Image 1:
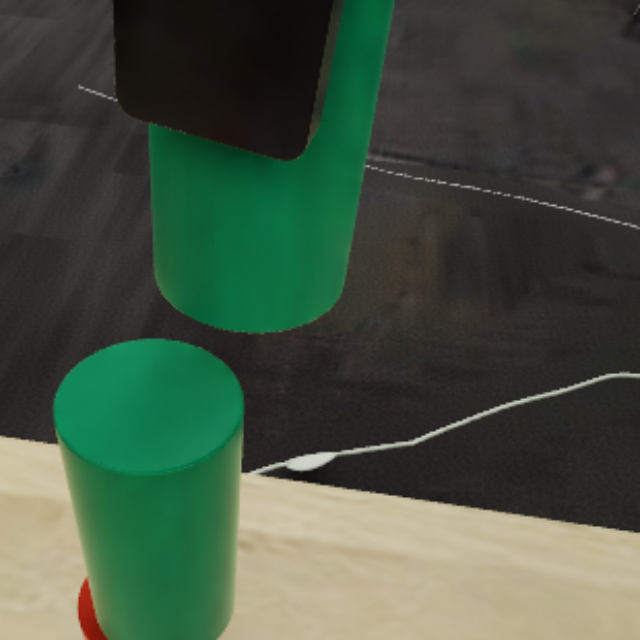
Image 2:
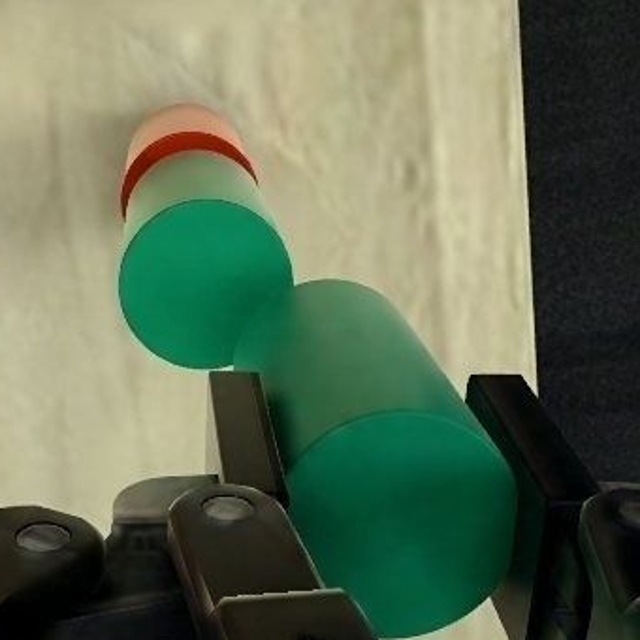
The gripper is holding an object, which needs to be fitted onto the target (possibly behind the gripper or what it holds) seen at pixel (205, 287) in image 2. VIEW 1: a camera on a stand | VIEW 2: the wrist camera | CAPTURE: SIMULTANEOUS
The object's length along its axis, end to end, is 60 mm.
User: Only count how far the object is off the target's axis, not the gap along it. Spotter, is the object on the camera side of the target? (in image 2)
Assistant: No

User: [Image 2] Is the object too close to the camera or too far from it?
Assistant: Too far

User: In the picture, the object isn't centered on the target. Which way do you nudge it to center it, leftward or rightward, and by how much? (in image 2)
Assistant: Leftward, 15 mm

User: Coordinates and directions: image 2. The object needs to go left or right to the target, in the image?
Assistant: Left

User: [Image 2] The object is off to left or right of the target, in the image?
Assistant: Right
